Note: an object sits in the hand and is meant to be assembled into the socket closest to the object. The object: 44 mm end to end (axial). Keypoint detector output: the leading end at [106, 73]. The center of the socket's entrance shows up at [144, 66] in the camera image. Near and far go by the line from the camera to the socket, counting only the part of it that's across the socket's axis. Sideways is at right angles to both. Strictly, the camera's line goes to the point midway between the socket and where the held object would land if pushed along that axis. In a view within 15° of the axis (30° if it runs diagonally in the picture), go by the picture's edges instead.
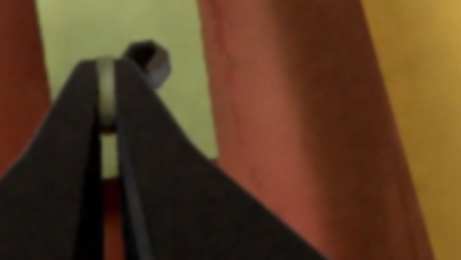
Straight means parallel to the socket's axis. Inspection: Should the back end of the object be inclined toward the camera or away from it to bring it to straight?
The back end should be inclined 8° away from the camera.

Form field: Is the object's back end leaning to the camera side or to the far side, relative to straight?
The back end leans 8° to the camera side.

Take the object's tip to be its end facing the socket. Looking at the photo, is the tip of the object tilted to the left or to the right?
To the right.

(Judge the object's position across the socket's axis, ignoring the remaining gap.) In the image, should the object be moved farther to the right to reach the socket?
Yes

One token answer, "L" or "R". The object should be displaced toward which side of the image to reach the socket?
R
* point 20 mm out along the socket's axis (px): [161, 96]
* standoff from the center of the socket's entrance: 0.7 mm
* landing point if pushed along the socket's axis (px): [106, 72]
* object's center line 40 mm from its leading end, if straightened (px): [131, 149]
